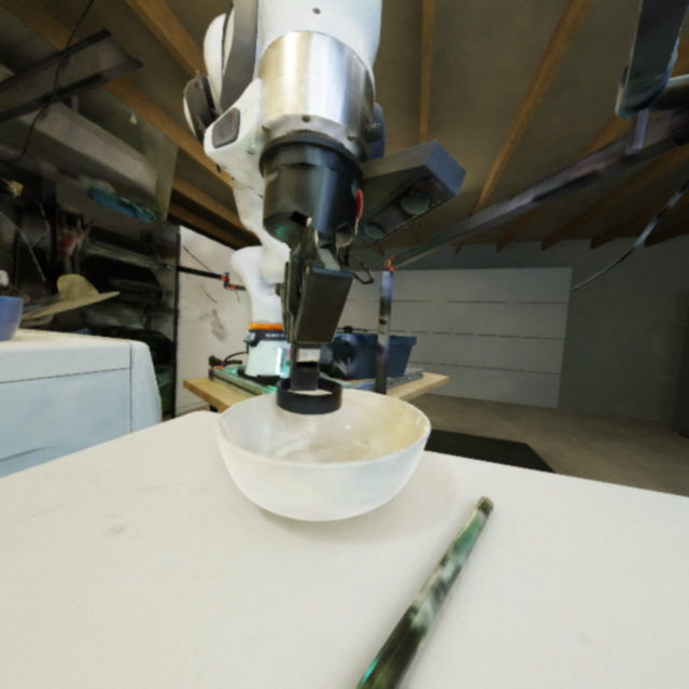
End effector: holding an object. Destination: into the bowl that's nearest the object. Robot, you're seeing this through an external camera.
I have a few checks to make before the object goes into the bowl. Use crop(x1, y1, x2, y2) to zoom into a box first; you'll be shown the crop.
crop(100, 240, 480, 620)
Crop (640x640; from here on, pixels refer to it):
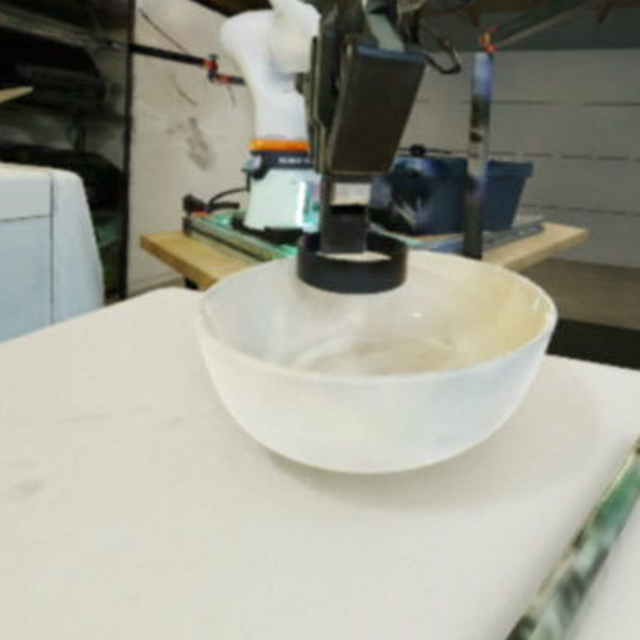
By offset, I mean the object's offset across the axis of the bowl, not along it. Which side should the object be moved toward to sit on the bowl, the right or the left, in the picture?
right
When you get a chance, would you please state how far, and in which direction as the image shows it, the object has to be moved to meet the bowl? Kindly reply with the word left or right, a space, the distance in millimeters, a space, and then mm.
right 12 mm
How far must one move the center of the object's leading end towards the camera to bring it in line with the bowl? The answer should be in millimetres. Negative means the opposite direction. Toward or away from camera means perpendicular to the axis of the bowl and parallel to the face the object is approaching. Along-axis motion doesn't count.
15
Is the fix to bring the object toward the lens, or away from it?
Toward the lens, 15 mm.
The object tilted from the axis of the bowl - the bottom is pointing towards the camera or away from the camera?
Away
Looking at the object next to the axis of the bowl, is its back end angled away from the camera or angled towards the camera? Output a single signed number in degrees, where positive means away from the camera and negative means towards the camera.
-3
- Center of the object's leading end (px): [352, 273]
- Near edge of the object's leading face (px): [349, 296]
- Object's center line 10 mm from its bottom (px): [354, 252]
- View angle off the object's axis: 70°
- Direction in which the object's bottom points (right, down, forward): [-0.10, 0.99, 0.10]
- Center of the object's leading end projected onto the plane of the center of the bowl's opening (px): [352, 277]
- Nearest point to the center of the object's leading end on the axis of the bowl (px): [379, 285]
